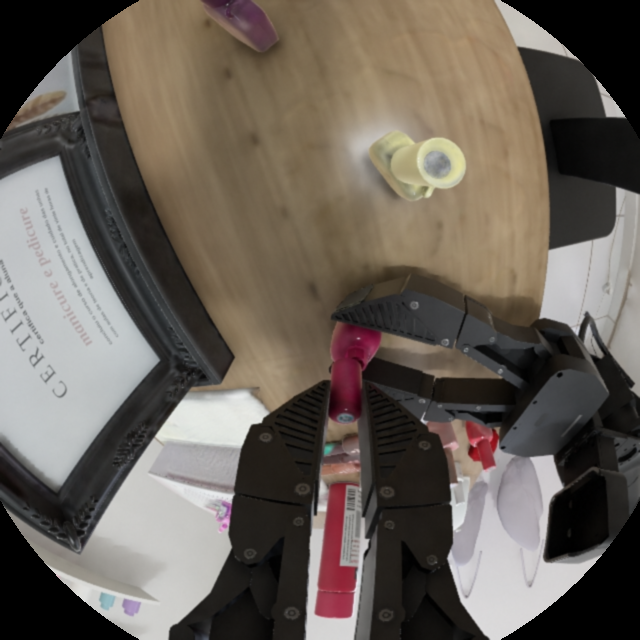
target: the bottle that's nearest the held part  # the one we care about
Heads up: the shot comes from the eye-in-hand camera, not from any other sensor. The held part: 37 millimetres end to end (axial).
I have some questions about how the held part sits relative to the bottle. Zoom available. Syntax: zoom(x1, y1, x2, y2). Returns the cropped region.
zoom(300, 350, 410, 460)
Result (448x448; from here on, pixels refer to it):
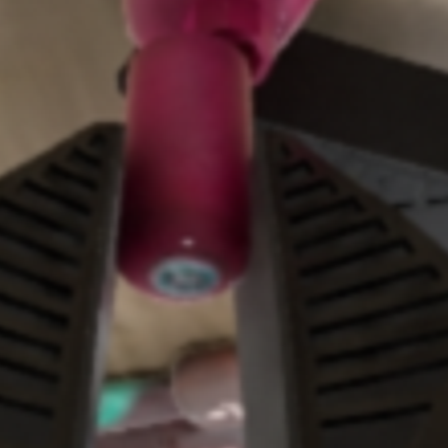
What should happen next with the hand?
Shift the held part 5.8 mm right and 0.8 mm closer to the camera. Then guide it straight on.
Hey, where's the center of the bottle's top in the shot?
[228, 61]
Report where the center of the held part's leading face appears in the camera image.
[188, 73]
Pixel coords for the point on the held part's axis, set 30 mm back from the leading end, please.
[182, 237]
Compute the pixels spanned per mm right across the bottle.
6.7
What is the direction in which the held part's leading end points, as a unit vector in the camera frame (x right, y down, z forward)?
[0.10, -0.56, 0.82]
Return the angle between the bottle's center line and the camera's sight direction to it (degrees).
43 degrees
